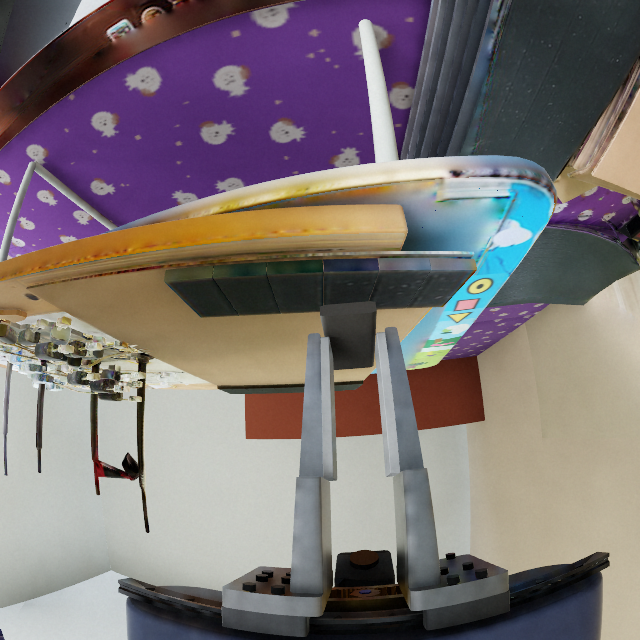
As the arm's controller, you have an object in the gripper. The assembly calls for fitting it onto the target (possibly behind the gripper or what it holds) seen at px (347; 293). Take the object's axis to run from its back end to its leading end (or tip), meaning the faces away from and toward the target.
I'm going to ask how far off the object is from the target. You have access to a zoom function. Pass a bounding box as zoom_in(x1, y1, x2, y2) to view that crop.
zoom_in(280, 240, 440, 400)
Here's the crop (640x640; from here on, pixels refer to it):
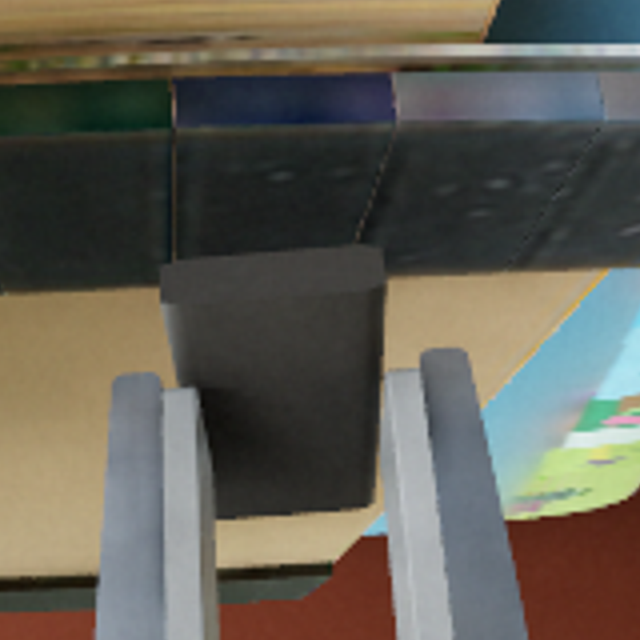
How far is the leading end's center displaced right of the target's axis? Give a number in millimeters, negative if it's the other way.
-0.3
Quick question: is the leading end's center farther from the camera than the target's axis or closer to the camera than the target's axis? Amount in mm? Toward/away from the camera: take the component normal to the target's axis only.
Closer, 0.1 mm
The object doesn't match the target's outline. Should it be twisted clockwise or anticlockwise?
clockwise
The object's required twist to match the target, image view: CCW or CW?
CW
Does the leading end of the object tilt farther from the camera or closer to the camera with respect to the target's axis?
Farther
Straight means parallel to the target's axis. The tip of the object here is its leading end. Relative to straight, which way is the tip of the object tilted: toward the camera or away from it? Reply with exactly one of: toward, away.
away
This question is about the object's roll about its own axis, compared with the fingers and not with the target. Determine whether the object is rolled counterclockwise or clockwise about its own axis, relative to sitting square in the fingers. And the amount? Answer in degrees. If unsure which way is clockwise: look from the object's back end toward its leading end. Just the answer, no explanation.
0°
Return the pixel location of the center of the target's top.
[269, 215]
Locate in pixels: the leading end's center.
[280, 380]
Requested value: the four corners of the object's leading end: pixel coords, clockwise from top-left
[159, 260], [380, 242], [370, 471], [204, 483]
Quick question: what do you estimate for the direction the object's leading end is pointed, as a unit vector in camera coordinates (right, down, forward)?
[-0.02, -0.83, 0.56]
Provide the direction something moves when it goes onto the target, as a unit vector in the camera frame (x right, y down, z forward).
[-0.05, -0.95, 0.32]
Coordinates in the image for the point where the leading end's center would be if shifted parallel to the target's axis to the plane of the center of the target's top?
[266, 215]
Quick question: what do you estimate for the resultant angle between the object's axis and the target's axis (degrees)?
15°
